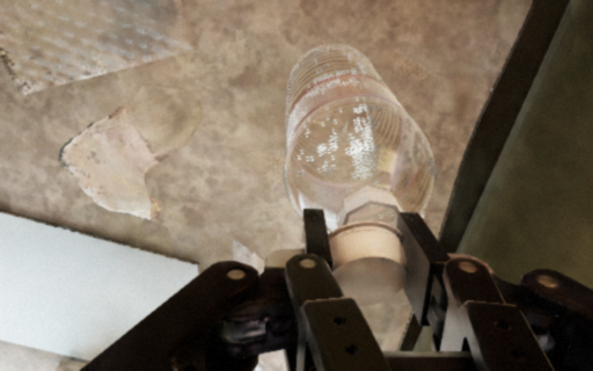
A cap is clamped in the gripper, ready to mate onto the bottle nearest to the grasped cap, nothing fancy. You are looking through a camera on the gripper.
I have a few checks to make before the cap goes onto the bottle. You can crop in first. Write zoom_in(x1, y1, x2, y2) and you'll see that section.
zoom_in(300, 160, 450, 310)
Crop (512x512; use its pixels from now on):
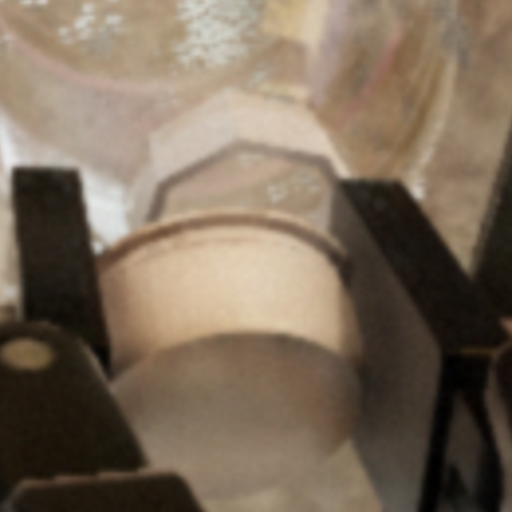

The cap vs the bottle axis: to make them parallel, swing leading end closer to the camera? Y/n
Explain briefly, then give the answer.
If it were straight, the cap would be seen about 35° from end-on
It's seen about 51° from end-on
Its rear end leans 51 - 35 = 16° farther from the camera, so its leading end points closer to the camera
Answer: no

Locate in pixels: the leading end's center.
(205, 308)

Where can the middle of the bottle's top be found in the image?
(250, 241)

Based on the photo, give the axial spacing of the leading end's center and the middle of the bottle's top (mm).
9.9 mm

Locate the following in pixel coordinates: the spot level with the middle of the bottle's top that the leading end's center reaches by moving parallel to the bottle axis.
(194, 256)

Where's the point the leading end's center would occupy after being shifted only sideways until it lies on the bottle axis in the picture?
(265, 293)
